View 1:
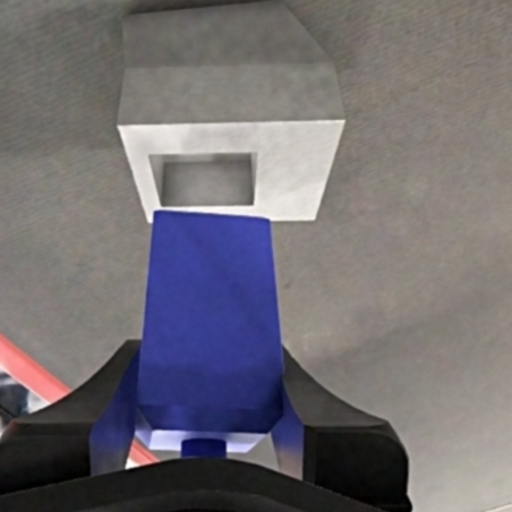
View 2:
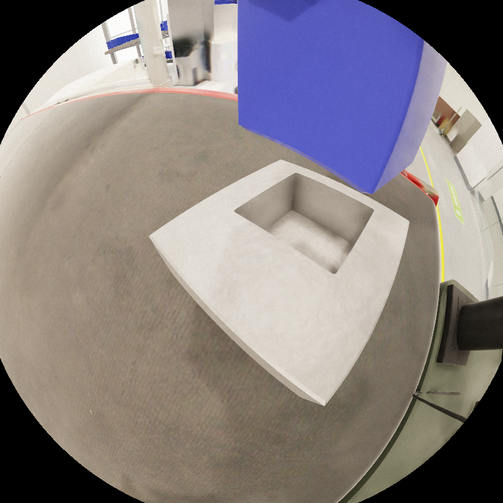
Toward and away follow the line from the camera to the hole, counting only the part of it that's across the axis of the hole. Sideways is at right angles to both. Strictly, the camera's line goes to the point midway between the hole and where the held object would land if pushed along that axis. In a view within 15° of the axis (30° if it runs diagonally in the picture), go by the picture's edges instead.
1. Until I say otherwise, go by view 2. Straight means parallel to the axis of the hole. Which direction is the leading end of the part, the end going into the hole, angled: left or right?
left
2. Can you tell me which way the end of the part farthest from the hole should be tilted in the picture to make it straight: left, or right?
Left
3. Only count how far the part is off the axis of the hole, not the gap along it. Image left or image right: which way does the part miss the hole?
Image right
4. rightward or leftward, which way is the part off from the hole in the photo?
rightward
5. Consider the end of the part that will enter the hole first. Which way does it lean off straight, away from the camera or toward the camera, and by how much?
Away from the camera, 2.0°
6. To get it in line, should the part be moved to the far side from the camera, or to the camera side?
To the far side from the camera, 2.3 mm.
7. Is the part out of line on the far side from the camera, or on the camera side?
On the camera side, 2.3 mm.
